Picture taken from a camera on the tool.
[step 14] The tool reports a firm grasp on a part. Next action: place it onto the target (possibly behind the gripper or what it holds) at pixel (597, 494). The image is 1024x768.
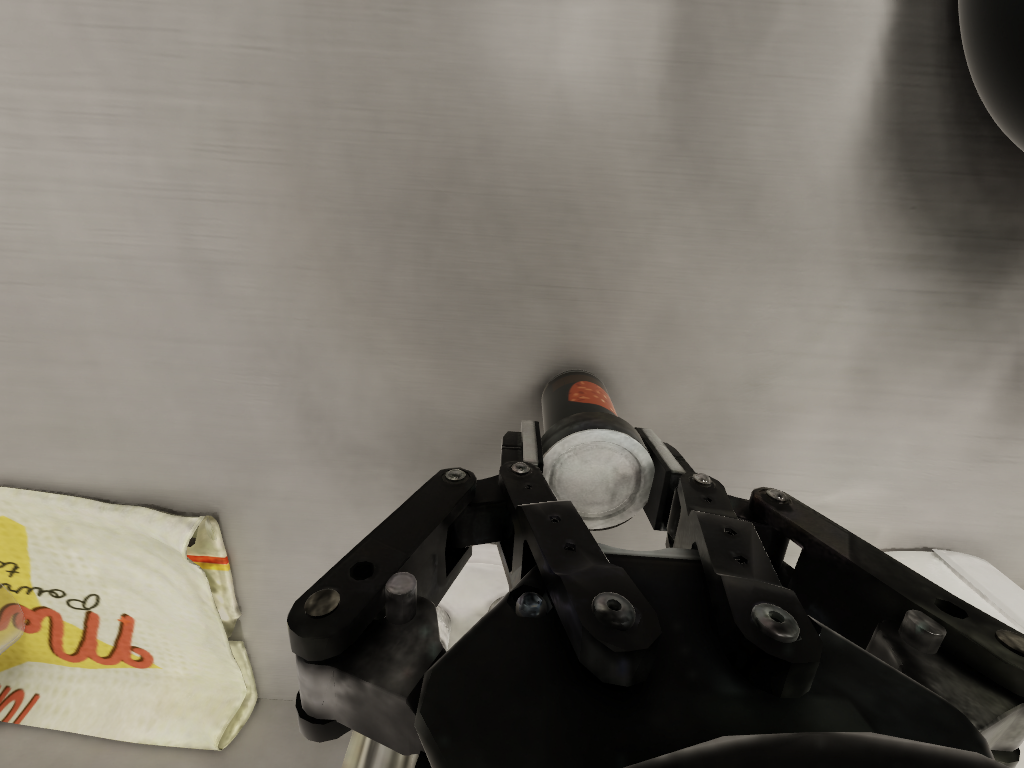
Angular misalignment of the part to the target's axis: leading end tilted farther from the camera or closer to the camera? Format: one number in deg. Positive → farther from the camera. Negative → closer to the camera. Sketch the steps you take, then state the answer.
If it were straight, the part would be seen about 36° from end-on
It's seen about 35° from end-on
Its back end leans 36 - 35 = 1° closer to the camera, so its leading end points farther from the camera
Answer: 1
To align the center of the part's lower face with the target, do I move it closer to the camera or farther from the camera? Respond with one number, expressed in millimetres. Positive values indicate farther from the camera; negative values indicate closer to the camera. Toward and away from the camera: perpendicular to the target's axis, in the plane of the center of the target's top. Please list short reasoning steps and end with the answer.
Leading end at [589, 461], target at [597, 494]
Gap along the axis ≈ 13.0 mm
Pushed straight on, it lands at [584, 441]
Its miss has a component of 54.0 px closer to the camera
Scale that way ≈ 2.03 px/mm
Offset = 54.0 / 2.03 = 26.6 mm
Answer: 26.6
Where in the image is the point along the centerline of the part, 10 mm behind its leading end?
[593, 477]
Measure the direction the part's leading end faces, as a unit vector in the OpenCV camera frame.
[0.02, -0.39, 0.92]
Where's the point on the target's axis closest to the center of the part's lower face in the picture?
[602, 516]
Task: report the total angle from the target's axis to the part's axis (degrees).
1°
